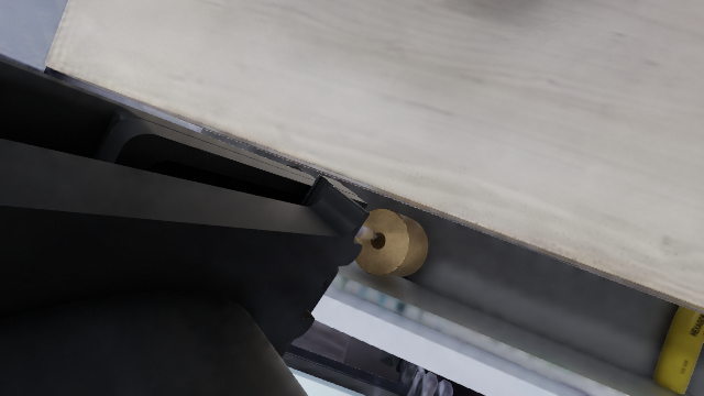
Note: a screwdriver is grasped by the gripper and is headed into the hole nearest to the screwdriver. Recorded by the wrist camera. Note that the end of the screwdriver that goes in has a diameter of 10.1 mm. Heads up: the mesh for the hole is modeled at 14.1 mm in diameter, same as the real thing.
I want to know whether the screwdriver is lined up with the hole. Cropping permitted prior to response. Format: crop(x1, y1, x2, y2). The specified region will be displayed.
crop(290, 160, 410, 280)
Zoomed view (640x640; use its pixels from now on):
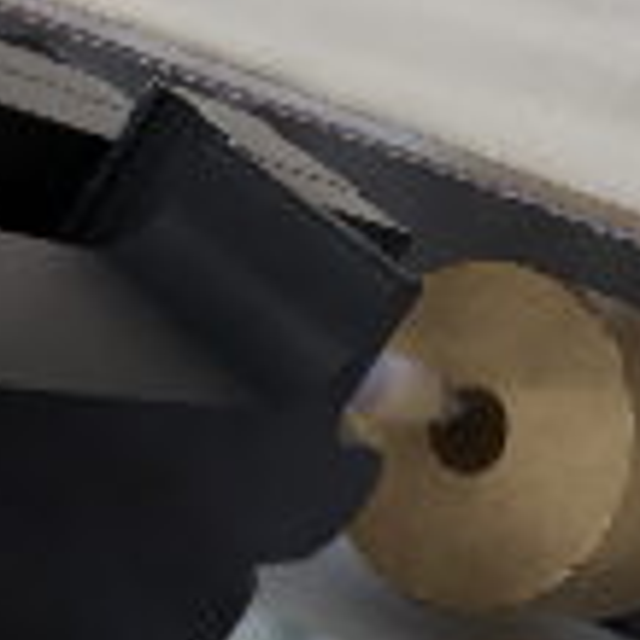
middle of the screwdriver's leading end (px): (460, 407)
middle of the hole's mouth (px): (468, 430)
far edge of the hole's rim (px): (431, 421)
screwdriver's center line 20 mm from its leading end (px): (389, 388)
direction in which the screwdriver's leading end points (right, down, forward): [0.58, 0.24, 0.78]
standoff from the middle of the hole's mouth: 0.4 mm
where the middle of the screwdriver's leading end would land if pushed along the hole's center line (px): (462, 407)
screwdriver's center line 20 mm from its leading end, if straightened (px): (389, 388)
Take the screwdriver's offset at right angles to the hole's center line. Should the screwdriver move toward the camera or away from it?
toward
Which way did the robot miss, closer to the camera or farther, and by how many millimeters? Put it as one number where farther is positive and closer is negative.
+2.0 mm
